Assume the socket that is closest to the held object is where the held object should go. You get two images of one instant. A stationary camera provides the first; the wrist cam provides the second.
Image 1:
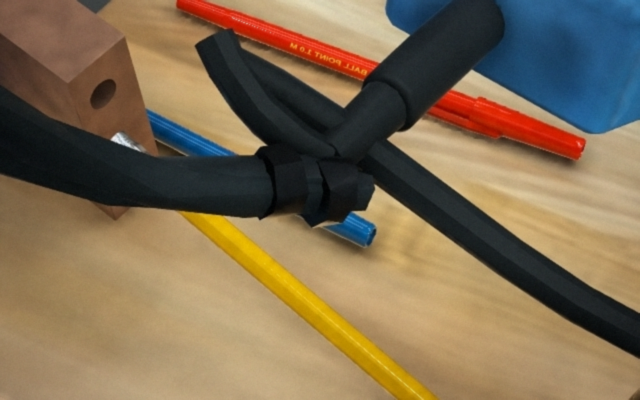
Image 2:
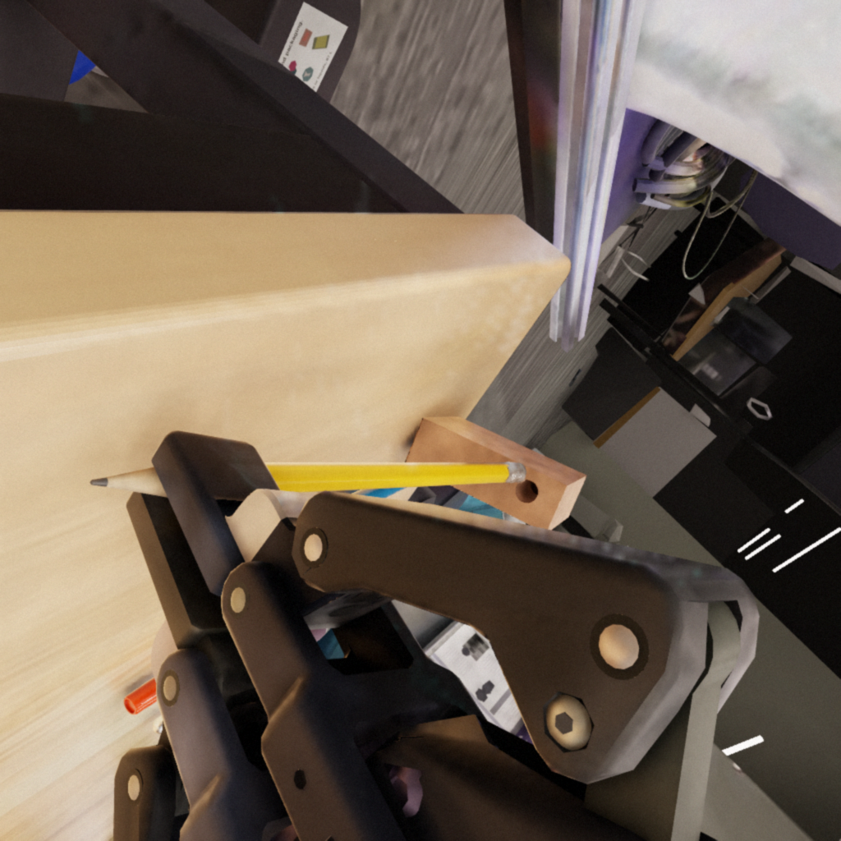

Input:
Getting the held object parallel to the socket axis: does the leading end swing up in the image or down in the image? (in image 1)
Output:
down
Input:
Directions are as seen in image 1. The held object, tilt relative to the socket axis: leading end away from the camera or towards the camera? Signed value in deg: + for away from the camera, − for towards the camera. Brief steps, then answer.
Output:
Leading end at (115, 142)
50 mm back along its center line: (250, 257)
If it were straight, that would be at (246, 241)
The difference has a component of 16.9 px away from the camera
At about 1.7 px/mm, that's 16.9 / 1.7 = 9.9 mm
Its rear end leans asin(9.9 / 50) = 11° that way, so its leading end points towards the camera
Answer: -11
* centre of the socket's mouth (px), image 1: (103, 94)
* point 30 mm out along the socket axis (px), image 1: (178, 150)
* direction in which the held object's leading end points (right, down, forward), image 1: [-0.75, -0.62, 0.24]
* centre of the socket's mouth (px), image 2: (526, 491)
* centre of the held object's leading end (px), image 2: (517, 472)
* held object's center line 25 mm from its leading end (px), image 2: (486, 473)
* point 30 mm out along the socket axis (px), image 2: (507, 499)
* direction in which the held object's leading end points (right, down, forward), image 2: [0.55, 0.05, 0.83]
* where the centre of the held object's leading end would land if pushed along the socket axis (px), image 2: (524, 470)
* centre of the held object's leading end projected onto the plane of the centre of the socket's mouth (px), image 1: (86, 120)
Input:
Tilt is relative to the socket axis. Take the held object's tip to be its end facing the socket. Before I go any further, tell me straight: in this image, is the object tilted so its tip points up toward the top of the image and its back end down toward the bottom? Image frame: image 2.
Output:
No
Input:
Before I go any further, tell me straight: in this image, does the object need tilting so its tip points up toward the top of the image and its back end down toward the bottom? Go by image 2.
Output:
Yes
